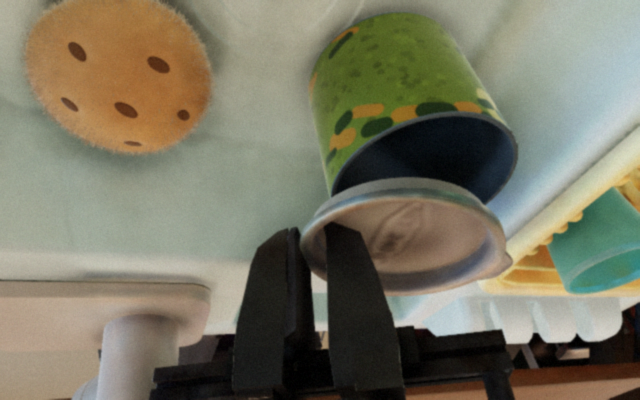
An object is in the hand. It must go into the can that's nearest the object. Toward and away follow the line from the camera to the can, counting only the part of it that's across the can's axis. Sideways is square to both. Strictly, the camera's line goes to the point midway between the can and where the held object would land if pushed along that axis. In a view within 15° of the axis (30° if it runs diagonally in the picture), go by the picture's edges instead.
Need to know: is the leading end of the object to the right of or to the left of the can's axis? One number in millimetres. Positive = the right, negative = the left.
-12.6

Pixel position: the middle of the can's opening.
[423, 186]

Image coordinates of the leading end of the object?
[399, 231]

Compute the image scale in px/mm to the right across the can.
3.1

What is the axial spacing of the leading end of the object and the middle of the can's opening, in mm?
10.4 mm

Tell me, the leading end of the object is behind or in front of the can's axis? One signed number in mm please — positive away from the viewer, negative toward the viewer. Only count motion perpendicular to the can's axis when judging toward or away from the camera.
5.6

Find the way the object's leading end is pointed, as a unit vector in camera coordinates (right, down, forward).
[0.04, -0.81, 0.59]

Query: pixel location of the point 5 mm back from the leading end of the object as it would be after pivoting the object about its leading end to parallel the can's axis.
[403, 244]

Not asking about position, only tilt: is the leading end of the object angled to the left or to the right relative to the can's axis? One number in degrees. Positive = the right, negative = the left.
11

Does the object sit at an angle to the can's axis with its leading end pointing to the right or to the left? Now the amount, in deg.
Right, 11 degrees

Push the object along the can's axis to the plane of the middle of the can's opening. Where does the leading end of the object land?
[391, 207]
